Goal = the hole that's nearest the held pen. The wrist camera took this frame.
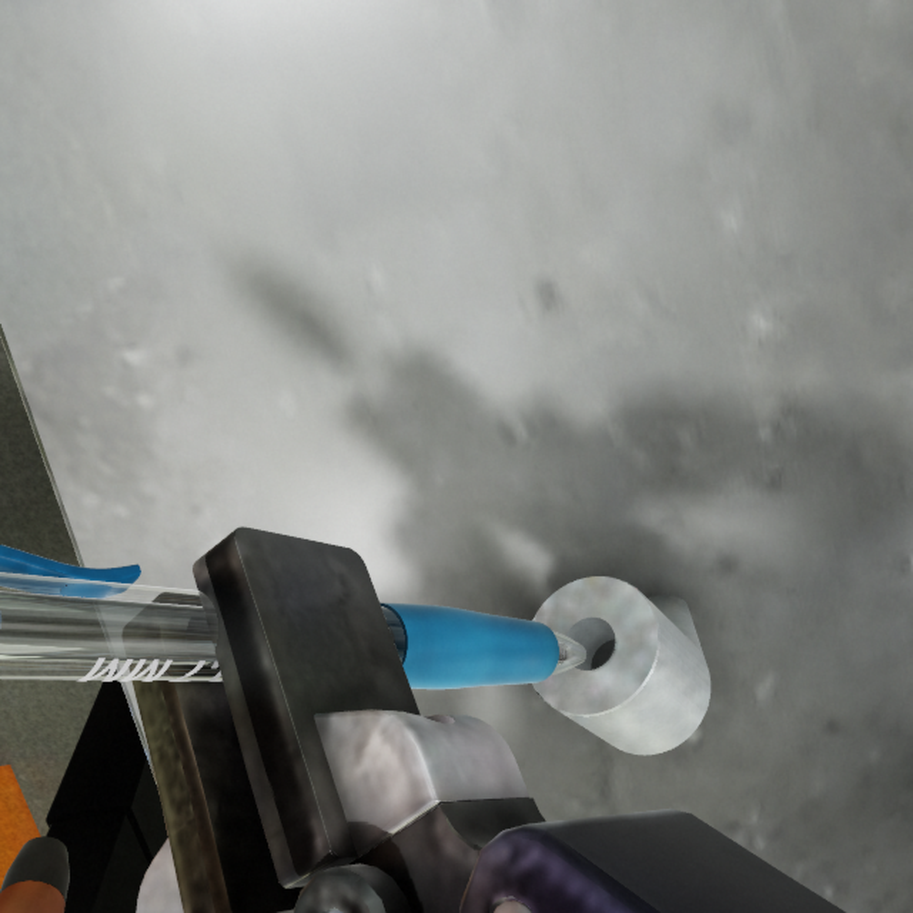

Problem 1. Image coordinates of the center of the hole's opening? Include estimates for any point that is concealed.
(589, 643)

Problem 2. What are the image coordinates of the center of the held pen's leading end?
(577, 654)

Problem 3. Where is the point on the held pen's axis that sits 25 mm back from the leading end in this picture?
(497, 650)

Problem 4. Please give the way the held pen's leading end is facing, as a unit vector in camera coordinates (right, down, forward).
[0.59, 0.17, 0.79]

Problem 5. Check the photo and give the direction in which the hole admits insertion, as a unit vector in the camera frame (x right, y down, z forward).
[0.48, 0.44, 0.76]

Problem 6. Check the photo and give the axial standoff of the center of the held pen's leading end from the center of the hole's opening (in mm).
2.0

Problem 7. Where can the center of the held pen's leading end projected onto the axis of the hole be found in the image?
(584, 640)

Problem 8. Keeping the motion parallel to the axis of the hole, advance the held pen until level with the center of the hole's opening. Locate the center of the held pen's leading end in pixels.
(582, 657)

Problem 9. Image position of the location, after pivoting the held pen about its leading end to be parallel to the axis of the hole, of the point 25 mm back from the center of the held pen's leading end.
(514, 605)

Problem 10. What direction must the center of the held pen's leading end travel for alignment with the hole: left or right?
Right

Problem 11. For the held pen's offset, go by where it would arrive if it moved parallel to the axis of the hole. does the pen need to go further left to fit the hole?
no

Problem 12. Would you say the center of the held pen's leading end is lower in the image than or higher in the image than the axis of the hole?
Lower

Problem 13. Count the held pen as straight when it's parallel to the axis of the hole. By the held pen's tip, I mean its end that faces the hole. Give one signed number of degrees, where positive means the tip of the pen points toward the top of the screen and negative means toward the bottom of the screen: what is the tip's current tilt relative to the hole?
15

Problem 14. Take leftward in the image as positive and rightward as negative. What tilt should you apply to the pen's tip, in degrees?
8°
